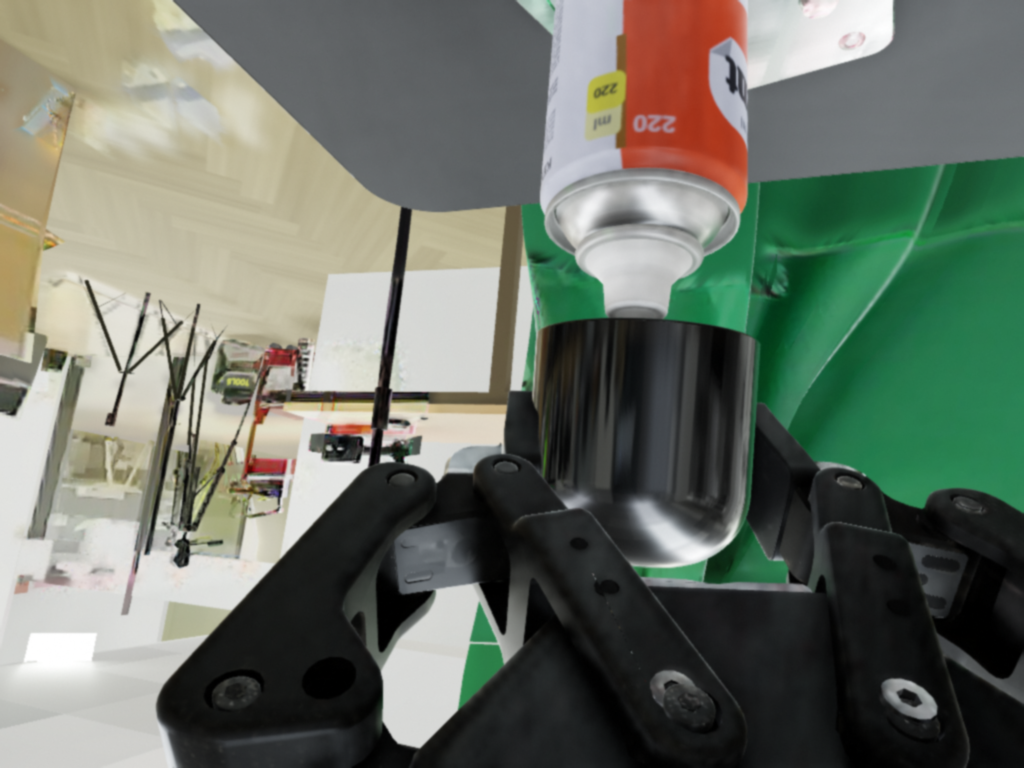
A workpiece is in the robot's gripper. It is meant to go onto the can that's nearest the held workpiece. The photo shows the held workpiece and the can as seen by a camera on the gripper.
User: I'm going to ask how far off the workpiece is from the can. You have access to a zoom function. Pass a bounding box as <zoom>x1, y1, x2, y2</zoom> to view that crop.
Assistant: <zoom>510, 180, 870, 540</zoom>
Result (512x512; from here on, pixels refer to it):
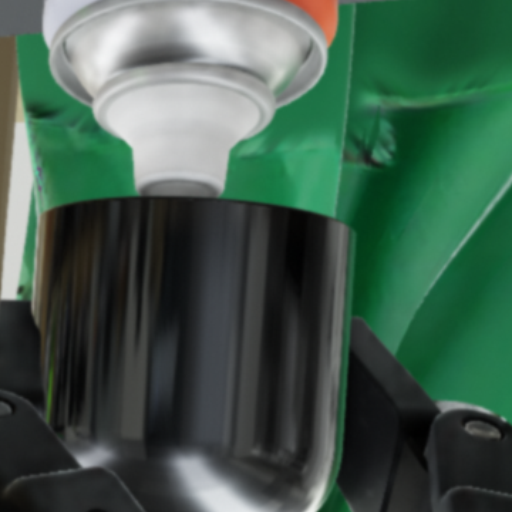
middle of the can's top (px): (178, 193)
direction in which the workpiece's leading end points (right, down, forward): [0.09, -0.99, 0.11]
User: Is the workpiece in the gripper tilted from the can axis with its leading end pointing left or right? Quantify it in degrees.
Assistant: right, 1.4°
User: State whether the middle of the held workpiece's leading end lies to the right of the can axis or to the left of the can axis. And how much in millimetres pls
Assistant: right, 2.4 mm
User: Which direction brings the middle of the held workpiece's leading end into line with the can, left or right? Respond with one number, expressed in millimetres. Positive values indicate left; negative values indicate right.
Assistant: 2.4
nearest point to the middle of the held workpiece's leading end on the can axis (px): (177, 233)
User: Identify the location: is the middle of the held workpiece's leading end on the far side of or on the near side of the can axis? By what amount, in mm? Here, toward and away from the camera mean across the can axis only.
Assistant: near side, 2.1 mm
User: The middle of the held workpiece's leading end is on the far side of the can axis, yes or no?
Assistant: no
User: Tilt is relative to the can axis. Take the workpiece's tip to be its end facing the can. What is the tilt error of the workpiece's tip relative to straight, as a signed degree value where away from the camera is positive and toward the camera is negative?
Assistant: -6.5°
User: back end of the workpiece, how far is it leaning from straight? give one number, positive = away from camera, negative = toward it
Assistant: +6.5°
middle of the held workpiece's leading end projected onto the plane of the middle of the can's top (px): (192, 189)
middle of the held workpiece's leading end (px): (191, 230)
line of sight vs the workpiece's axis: 79.2°
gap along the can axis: 7.5 mm
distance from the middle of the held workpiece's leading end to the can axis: 3.2 mm
